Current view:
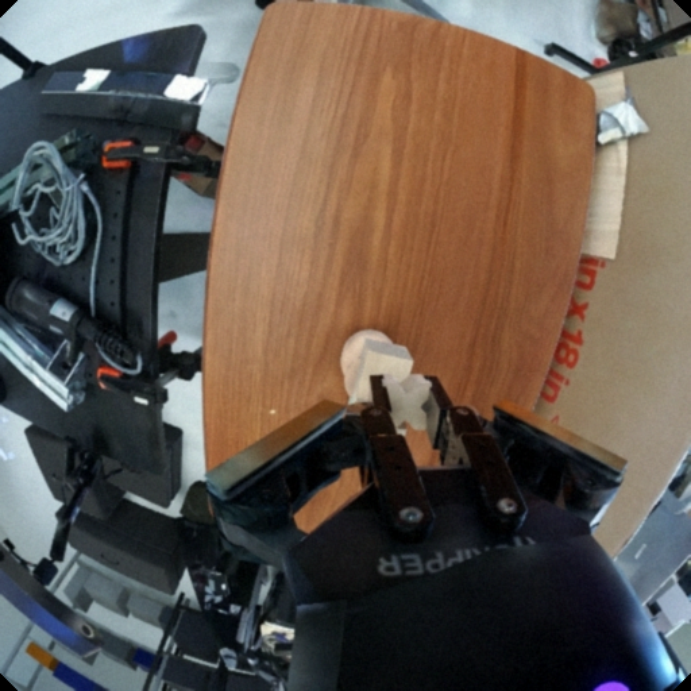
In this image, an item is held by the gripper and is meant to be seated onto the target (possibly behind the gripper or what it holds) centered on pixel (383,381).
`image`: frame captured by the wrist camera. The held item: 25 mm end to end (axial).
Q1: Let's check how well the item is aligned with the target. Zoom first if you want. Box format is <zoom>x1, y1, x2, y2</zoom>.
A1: <zoom>320, 330, 480, 490</zoom>
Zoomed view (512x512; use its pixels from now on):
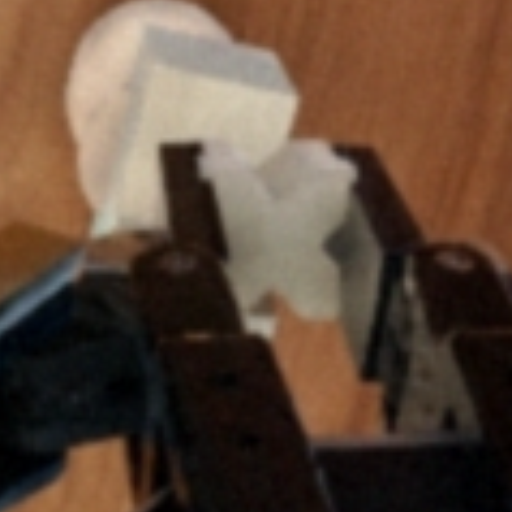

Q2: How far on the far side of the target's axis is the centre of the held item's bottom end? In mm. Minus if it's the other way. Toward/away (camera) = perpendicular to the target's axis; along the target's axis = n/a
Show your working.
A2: Leading end at (251, 206), target at (204, 163)
Gap along the axis ≈ 24.1 mm
Pushed straight on, it lands at (235, 150)
Its miss has a component of 4.9 px closer to the camera
Scale that way ≈ 4.71 px/mm
Offset = 4.9 / 4.71 = 1.0 mm
=> -1.0

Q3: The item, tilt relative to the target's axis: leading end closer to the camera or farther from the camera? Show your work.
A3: Leading end at (251, 206)
20 mm back along its center line: (270, 237)
If it were straight, that would be at (267, 264)
The difference has a component of 23.7 px closer to the camera
At about 5.58 px/mm, that's 23.7 / 5.58 = 4.2 mm
Its back end leans asin(4.2 / 20) = 12° that way, so its leading end points farther from the camera
=> Farther

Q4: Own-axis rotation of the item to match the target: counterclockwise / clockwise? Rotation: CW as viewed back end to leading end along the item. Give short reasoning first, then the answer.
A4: Across its leading end, its midline runs from (182, 205) to (319, 207)
Matched to the target, that would run from (184, 192) to (317, 220)
So it's rolled about 11° counterclockwise
=> Clockwise

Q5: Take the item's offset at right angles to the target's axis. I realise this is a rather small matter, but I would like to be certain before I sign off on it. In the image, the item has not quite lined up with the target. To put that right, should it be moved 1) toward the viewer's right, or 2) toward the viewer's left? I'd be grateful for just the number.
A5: 2

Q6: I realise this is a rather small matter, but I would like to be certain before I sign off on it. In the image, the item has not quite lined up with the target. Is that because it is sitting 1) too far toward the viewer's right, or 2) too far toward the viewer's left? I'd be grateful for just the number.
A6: 1

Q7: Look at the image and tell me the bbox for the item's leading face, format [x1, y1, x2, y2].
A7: [179, 136, 324, 273]

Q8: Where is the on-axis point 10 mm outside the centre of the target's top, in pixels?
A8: (209, 185)

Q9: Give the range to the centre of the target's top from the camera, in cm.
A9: 20.4 cm

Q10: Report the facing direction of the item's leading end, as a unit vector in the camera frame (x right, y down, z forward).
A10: [0.01, -0.09, 1.00]
